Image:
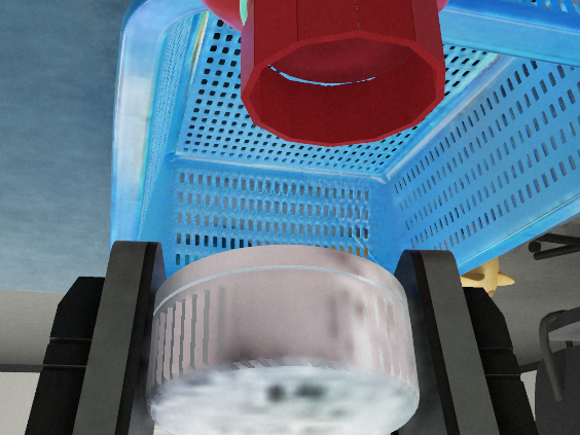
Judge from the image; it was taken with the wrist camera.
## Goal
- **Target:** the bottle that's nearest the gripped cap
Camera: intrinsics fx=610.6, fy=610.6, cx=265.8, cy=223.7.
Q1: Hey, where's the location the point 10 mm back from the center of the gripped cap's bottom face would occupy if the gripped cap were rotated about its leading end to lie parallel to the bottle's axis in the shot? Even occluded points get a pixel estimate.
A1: (281, 377)
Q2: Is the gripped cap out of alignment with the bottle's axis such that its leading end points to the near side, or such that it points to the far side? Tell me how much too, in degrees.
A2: 14.2 degrees to the far side
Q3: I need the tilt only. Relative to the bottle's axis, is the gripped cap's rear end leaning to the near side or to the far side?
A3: near side
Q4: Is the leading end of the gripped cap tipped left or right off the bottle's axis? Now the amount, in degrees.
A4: 1.2 degrees left
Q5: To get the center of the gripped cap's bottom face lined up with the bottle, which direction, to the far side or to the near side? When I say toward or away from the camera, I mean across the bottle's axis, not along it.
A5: near side
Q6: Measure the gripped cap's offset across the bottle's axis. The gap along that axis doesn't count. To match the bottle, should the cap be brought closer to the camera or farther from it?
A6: Closer
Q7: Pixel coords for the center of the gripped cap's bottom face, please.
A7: (279, 313)
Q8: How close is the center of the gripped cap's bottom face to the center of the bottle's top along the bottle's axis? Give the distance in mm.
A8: 35.0 mm
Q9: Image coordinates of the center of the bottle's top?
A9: (342, 98)
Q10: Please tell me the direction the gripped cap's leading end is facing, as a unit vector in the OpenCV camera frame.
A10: [-0.01, -0.81, 0.58]
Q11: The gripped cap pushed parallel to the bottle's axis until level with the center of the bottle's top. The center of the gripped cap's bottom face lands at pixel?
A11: (276, 123)
